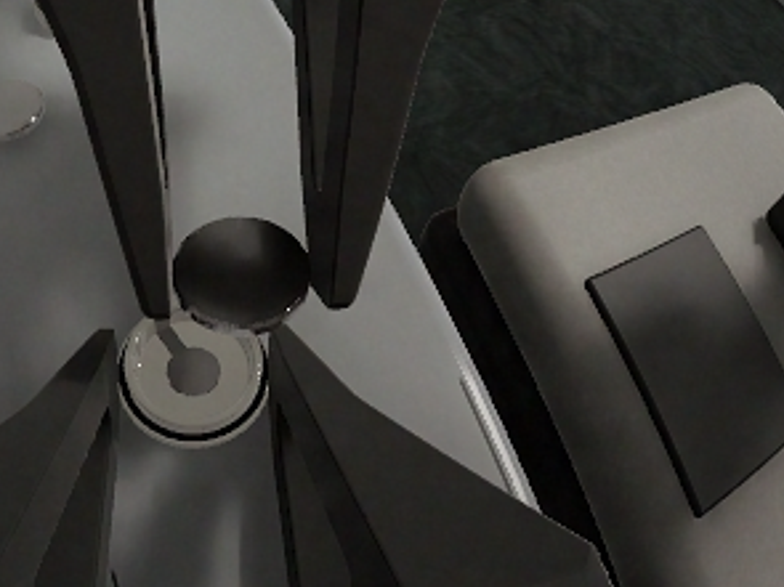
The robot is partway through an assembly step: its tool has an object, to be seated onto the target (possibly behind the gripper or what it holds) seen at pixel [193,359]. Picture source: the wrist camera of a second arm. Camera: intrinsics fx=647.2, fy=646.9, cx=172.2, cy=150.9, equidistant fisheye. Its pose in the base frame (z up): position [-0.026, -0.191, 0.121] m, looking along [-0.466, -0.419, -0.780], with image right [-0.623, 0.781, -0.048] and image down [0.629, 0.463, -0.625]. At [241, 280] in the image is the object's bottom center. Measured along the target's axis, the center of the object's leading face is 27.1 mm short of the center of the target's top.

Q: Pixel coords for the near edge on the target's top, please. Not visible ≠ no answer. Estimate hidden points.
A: [190, 427]
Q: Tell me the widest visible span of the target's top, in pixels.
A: 140
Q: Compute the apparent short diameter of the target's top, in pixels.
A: 128
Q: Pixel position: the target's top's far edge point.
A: [195, 297]
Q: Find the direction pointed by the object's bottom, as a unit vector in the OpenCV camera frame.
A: [0.05, 0.72, 0.69]
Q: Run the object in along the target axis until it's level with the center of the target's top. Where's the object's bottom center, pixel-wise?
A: [234, 347]
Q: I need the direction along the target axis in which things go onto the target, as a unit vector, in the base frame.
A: [0.00, 0.00, -1.00]
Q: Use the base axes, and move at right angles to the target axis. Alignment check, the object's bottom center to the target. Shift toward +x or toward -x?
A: +x
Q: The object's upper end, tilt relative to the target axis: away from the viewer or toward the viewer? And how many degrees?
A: 8° away
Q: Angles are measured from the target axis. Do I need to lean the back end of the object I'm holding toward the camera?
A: Yes.
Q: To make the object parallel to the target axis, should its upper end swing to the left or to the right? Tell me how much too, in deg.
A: 1° right
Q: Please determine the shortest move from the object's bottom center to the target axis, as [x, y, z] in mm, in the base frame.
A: [6.4, -4.6, 0.0]
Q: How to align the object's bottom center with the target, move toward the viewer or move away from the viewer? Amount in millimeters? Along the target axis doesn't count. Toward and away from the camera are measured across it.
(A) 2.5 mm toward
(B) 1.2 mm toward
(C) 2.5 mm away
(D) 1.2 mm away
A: A
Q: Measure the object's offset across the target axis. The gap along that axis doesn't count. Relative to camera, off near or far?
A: Far
